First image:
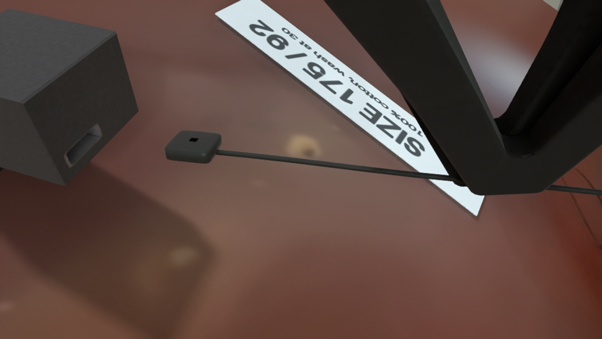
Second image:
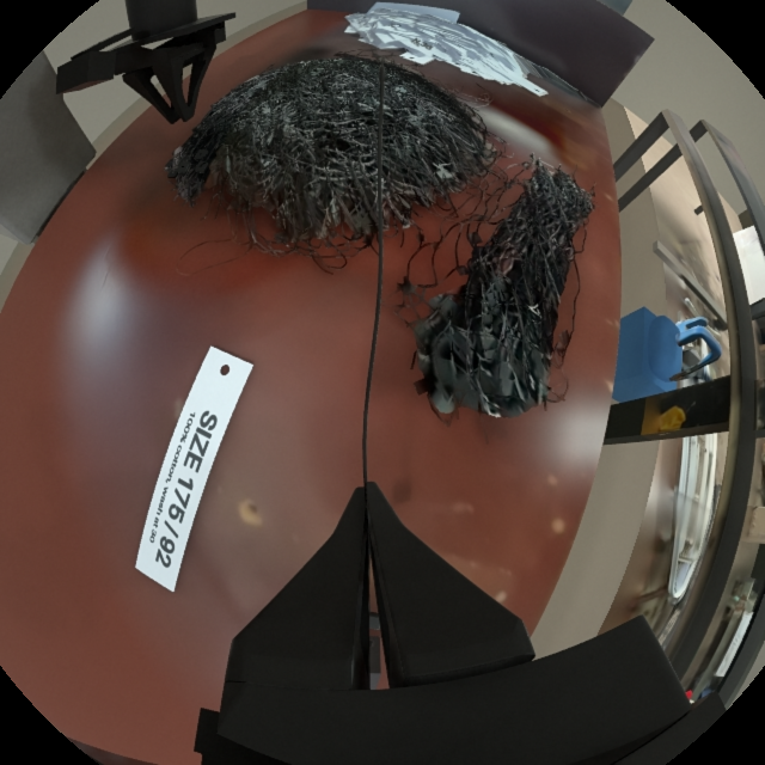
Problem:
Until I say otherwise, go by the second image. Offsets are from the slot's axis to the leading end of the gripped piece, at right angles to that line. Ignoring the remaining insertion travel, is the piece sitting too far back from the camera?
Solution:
No.
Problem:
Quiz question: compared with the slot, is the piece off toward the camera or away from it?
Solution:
Toward it
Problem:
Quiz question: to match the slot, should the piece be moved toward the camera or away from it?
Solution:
Away from it
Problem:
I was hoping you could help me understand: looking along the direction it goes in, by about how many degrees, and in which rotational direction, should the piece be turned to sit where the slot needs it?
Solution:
15° counterclockwise
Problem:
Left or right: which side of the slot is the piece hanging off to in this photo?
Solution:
right
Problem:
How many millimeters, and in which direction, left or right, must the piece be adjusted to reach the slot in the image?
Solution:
2 mm, left
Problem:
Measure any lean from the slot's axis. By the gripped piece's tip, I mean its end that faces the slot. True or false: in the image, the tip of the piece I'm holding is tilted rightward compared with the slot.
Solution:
True
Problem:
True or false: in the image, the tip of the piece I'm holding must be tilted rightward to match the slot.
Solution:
False
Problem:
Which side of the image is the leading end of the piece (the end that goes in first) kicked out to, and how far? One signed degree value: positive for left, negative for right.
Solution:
-7°
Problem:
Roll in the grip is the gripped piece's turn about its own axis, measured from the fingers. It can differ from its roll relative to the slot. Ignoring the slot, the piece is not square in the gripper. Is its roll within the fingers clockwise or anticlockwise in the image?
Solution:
Clockwise
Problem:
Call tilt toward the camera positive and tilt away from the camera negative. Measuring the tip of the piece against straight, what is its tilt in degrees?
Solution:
-4°
